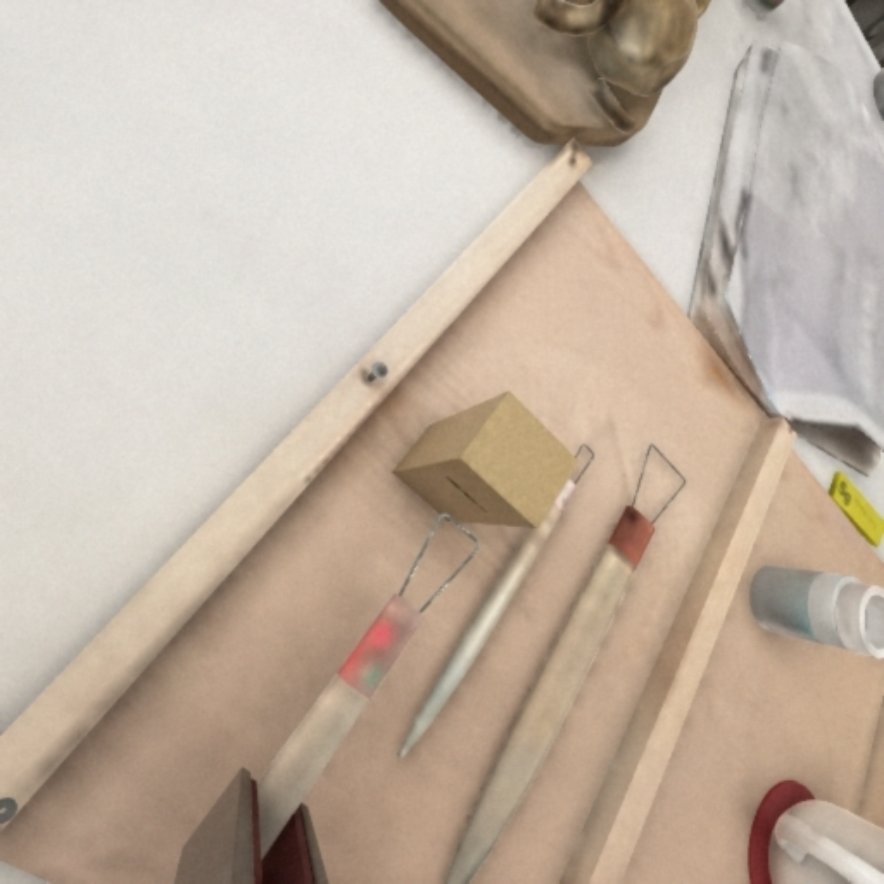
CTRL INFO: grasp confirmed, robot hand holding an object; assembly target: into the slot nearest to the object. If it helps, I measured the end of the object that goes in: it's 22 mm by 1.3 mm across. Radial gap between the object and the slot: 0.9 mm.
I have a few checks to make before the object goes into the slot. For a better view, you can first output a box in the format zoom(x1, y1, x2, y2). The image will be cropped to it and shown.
zoom(280, 450, 580, 750)
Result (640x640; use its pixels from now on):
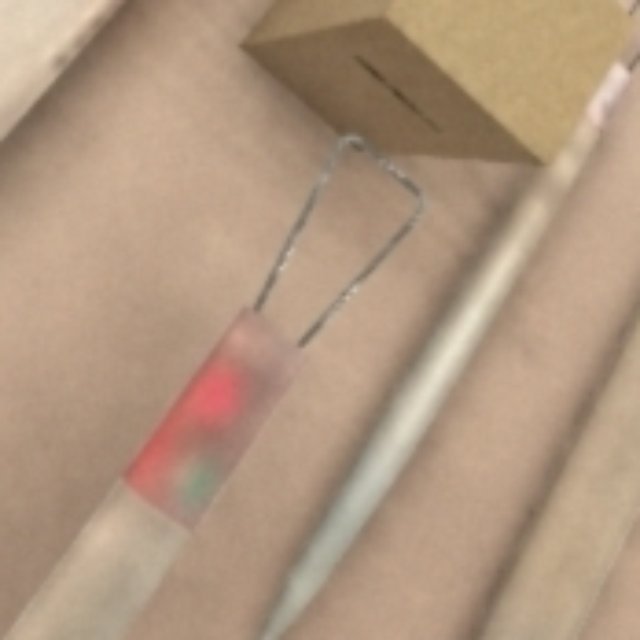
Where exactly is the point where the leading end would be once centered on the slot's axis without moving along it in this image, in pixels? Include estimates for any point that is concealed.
(359, 151)
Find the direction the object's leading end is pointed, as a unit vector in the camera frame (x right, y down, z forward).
[0.58, -0.74, 0.34]
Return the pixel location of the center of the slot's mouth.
(398, 94)
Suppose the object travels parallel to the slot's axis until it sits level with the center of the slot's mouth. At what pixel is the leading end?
(431, 105)
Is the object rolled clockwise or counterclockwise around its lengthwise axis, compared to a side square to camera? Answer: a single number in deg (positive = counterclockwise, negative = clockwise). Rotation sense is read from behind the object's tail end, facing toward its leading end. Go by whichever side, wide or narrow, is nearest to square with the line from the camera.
-23
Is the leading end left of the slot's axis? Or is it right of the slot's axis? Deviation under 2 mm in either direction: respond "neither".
Right
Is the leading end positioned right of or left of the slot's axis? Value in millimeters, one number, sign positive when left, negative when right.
-6
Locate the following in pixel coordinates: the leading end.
(391, 164)
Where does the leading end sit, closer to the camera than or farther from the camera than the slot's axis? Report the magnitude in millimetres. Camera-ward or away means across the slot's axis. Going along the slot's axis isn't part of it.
Hard to tell from this view: probably between 11 mm closer and 0 mm. A closer look or another angle would help.
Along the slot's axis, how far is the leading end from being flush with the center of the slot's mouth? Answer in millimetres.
14 mm
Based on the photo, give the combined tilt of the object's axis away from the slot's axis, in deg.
1°
